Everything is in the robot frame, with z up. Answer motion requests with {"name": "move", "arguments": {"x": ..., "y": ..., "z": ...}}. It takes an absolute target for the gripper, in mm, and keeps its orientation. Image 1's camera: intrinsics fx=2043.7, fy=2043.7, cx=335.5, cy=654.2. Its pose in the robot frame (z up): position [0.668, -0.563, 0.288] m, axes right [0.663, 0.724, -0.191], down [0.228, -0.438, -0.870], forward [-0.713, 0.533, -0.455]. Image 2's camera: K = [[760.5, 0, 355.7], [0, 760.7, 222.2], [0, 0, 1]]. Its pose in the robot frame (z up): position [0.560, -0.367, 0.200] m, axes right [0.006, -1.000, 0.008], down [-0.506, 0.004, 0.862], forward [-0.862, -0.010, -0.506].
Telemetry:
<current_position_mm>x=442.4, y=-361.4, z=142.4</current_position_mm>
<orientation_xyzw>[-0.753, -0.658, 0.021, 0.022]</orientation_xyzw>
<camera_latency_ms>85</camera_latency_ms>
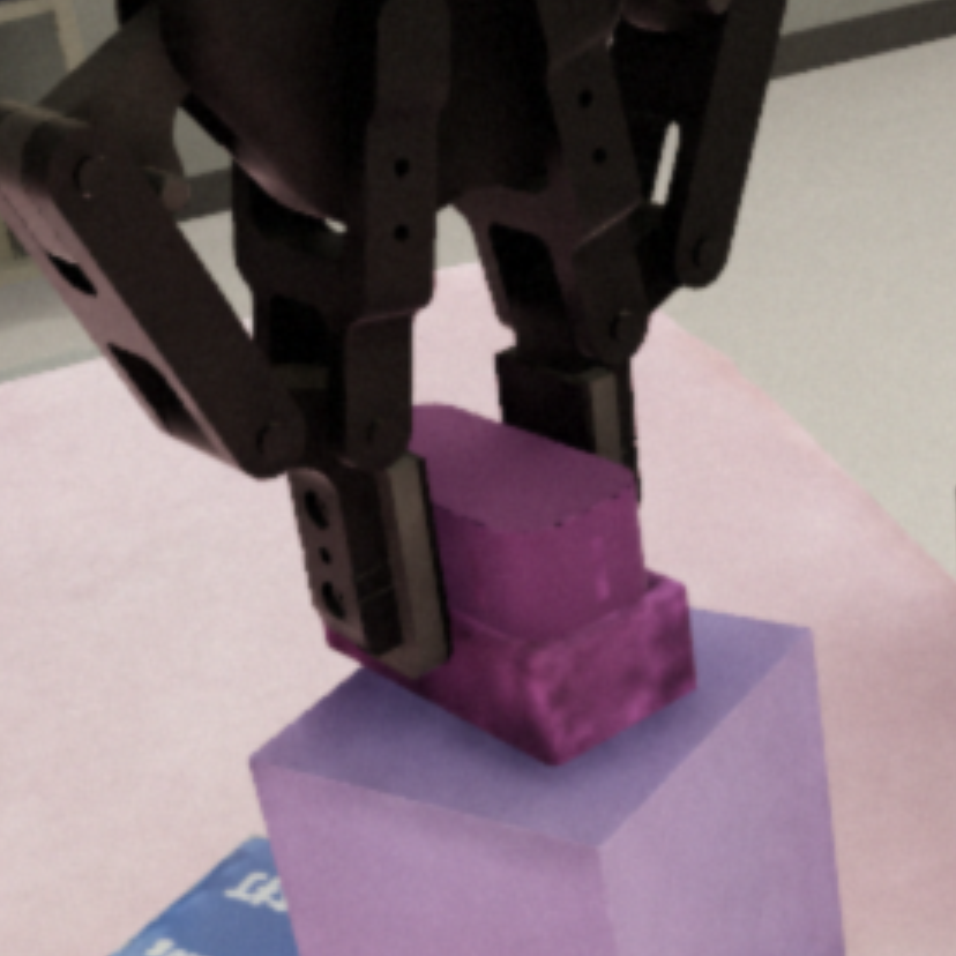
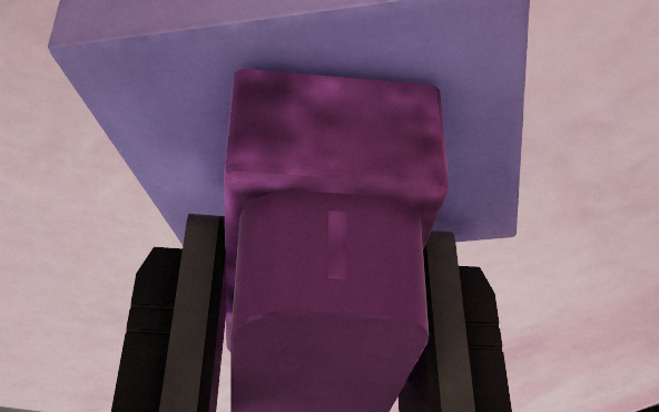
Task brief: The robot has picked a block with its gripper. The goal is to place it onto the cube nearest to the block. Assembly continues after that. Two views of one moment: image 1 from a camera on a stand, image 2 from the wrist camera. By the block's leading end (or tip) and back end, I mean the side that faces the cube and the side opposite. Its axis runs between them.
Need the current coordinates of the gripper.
x=442.4, y=-361.4, z=142.4
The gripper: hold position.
{"name": "move", "arguments": {"x": 442.4, "y": -361.4, "z": 142.4}}
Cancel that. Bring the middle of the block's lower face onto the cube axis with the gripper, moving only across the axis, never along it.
{"name": "move", "arguments": {"x": 448.9, "y": -361.9, "z": 142.4}}
